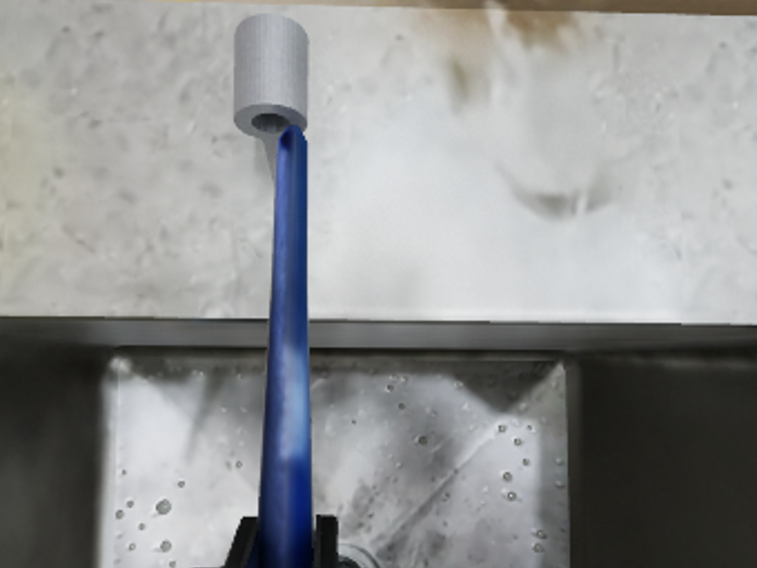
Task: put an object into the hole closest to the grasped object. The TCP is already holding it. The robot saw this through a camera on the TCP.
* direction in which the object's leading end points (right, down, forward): [0.01, -1.00, 0.03]
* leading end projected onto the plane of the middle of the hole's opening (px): [292, 123]

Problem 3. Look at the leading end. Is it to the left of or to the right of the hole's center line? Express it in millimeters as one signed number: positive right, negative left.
6.9

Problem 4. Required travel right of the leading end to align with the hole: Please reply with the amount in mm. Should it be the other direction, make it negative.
-6.9
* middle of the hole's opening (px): [270, 123]

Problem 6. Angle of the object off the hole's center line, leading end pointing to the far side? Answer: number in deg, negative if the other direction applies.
-1
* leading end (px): [292, 128]
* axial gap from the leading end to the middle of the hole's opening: 1.7 mm
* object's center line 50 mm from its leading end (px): [290, 285]
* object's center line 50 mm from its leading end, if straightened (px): [291, 285]

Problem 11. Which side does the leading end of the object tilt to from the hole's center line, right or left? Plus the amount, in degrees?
0 degrees
